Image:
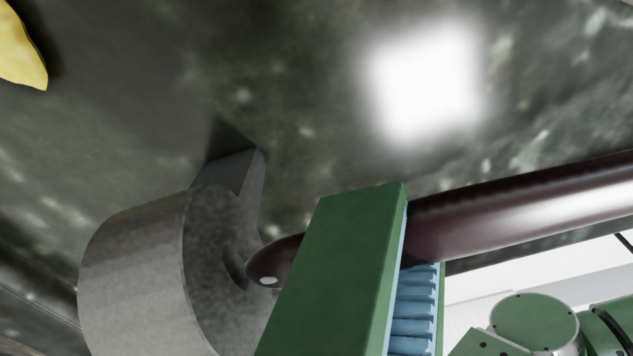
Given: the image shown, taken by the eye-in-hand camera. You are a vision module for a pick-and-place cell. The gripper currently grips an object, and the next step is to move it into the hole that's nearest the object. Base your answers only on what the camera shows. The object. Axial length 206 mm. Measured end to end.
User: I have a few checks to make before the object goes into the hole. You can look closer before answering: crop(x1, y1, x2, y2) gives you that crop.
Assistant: crop(200, 190, 330, 320)
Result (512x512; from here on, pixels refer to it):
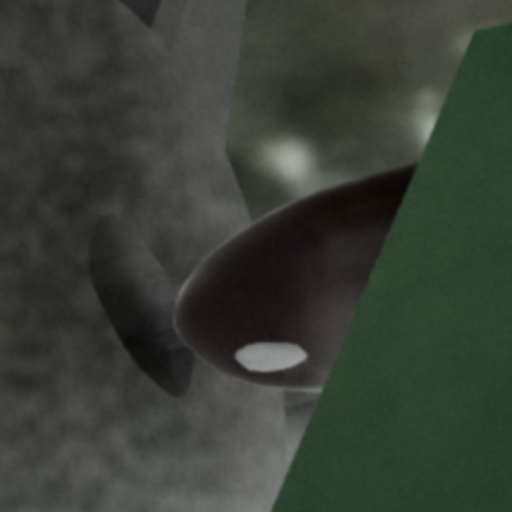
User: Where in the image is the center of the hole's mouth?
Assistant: (144, 305)
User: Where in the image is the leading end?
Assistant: (199, 333)
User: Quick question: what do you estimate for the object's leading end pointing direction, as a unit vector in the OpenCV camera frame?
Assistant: [-0.82, 0.32, 0.48]
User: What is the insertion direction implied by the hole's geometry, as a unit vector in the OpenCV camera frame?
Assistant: [-0.94, 0.29, 0.16]
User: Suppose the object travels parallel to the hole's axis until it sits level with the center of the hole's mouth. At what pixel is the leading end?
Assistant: (150, 346)
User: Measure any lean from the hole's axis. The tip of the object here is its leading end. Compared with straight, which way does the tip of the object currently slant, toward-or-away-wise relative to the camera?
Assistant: Away from the camera
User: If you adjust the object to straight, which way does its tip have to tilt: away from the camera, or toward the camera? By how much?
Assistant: Toward the camera, 19.7 degrees
